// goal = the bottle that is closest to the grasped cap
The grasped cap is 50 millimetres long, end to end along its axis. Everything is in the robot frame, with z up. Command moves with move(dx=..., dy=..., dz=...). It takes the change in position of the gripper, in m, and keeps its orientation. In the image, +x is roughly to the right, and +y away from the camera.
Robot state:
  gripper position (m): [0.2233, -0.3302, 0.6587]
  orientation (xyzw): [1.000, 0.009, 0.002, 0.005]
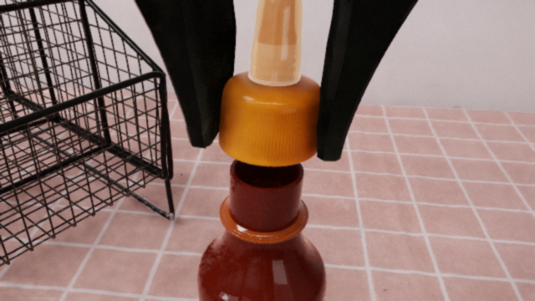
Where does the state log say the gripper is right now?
[0.2233, -0.3302, 0.6587]
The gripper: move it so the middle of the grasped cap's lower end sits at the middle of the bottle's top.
move(dx=-0.0003, dy=-0.0001, dz=-0.0100)
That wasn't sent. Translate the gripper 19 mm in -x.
move(dx=-0.0190, dy=0.0000, dz=0.0000)
